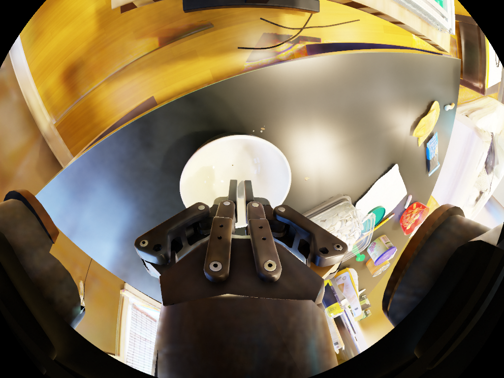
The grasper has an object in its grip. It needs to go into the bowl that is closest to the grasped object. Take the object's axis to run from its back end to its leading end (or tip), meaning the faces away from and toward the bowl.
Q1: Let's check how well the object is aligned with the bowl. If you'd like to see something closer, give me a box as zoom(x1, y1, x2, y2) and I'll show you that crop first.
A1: zoom(140, 60, 320, 240)
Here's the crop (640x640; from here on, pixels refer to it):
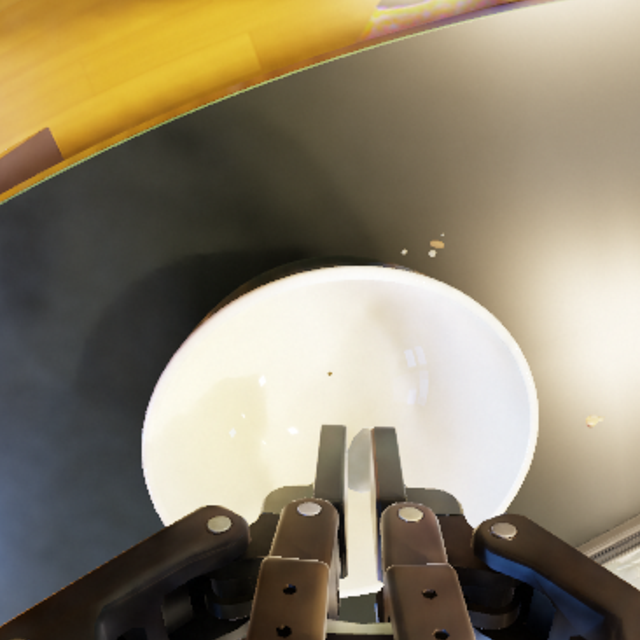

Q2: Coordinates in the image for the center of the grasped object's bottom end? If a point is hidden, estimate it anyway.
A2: (364, 457)

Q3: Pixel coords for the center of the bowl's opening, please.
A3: (347, 462)

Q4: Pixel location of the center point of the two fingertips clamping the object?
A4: (364, 459)

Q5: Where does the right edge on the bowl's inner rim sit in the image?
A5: (531, 413)

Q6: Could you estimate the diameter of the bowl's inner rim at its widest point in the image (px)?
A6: 384

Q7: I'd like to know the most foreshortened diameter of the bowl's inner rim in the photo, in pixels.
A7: 307

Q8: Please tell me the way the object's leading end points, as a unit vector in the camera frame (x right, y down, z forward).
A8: [-0.13, -0.54, 0.83]

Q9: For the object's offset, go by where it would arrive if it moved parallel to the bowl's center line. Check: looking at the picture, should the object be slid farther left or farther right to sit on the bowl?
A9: Farther left

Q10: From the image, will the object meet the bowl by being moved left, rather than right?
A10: Yes

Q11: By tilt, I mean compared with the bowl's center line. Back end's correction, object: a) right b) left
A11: a

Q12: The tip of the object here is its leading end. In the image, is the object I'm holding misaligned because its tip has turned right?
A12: Yes

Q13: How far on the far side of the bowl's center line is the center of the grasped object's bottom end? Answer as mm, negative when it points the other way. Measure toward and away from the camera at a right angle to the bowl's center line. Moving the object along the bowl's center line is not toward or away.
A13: -6.4

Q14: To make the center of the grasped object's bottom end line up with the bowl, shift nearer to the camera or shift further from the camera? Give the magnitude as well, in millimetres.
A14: 6.4 mm further

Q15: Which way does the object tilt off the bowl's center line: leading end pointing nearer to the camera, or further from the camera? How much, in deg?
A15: 5° further
